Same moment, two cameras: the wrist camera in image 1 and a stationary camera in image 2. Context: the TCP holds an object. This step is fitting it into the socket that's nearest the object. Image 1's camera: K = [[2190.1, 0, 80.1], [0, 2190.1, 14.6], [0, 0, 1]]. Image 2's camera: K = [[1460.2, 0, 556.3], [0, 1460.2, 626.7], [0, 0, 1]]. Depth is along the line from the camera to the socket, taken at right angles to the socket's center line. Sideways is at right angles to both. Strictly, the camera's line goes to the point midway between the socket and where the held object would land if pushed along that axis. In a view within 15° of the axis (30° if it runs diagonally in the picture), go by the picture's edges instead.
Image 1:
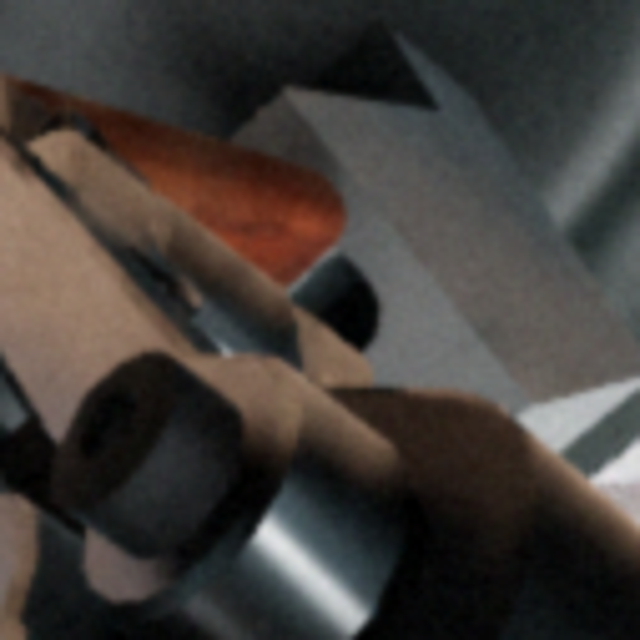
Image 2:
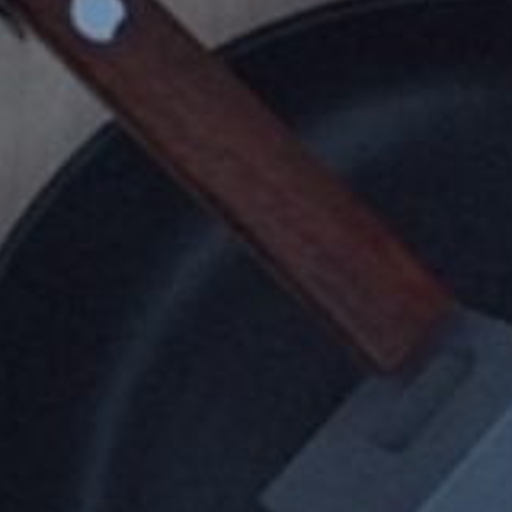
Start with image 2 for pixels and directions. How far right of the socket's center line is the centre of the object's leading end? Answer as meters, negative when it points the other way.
0.005
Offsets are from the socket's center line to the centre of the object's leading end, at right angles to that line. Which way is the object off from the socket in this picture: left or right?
right
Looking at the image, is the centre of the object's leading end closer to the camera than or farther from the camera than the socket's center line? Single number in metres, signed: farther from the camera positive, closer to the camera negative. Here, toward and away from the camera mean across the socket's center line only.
0.009
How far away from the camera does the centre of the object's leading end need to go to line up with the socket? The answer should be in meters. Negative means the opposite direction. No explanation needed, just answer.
-0.009
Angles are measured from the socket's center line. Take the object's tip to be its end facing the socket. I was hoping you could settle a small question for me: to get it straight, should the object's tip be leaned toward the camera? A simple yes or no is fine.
No
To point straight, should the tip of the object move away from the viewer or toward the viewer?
away
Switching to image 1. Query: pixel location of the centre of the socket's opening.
(295, 328)
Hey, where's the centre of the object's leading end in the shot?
(283, 237)
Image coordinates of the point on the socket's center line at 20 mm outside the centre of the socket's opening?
(226, 335)
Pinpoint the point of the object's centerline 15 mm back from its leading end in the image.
(219, 220)
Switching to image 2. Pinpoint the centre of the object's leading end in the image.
(417, 340)
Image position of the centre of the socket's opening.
(424, 398)
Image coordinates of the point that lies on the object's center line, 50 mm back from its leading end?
(162, 84)
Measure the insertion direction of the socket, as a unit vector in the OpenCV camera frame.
[0.60, 0.57, 0.57]
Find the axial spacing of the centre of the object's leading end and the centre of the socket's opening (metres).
0.004 m
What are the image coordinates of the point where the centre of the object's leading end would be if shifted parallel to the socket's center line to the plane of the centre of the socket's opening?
(432, 356)
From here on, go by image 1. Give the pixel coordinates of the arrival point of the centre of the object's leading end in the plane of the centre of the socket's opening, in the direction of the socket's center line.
(295, 237)
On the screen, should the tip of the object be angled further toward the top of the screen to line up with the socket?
Yes
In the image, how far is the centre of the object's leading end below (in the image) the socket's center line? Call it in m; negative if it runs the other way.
-0.010
